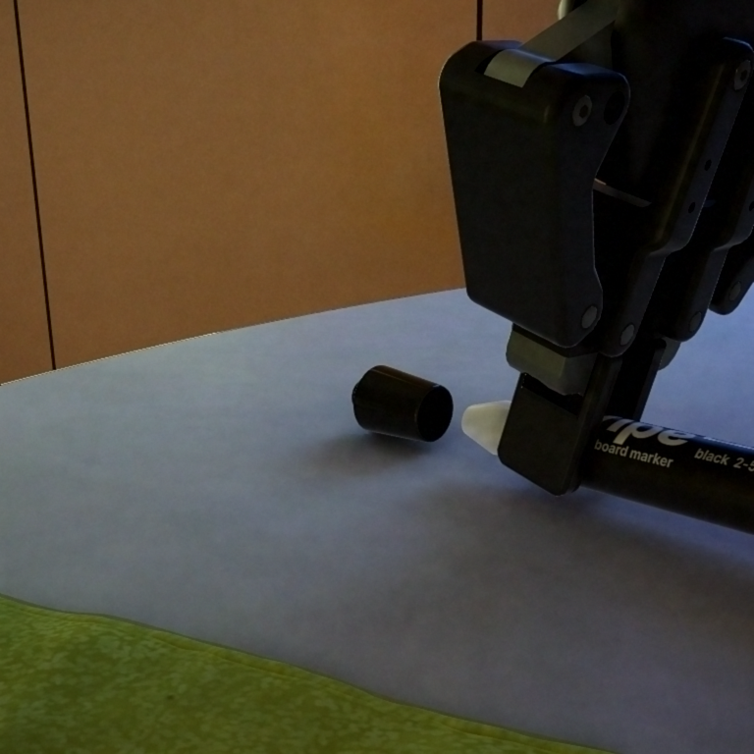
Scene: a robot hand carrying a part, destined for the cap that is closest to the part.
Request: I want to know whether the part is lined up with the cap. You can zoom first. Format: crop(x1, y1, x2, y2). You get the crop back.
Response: crop(350, 330, 490, 470)
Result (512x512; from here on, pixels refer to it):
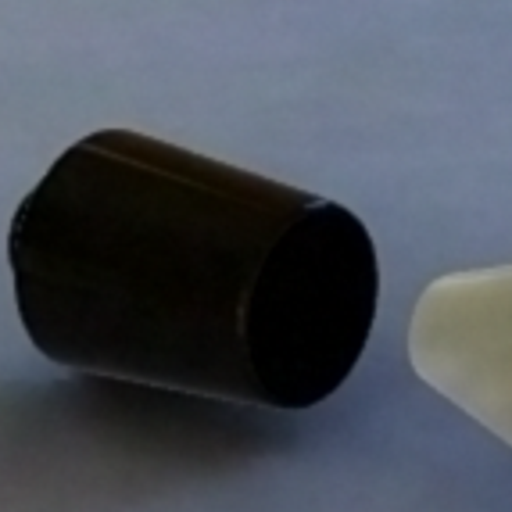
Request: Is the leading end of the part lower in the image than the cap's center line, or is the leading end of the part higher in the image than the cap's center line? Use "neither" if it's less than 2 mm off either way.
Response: neither
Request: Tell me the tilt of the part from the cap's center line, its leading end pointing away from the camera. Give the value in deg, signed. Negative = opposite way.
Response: 1
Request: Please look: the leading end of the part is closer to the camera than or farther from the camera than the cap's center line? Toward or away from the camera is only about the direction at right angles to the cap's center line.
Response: closer
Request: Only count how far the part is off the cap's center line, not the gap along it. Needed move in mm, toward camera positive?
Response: -4.4 mm
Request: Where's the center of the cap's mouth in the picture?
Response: (311, 307)
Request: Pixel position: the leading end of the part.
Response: (443, 328)
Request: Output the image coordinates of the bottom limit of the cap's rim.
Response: (286, 400)
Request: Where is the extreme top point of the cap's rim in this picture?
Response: (337, 214)
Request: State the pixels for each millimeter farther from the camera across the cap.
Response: 8.0
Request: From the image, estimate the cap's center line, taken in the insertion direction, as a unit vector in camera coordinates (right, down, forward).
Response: [-0.73, -0.19, 0.66]
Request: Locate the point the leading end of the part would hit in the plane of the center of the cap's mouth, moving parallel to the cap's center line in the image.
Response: (280, 284)
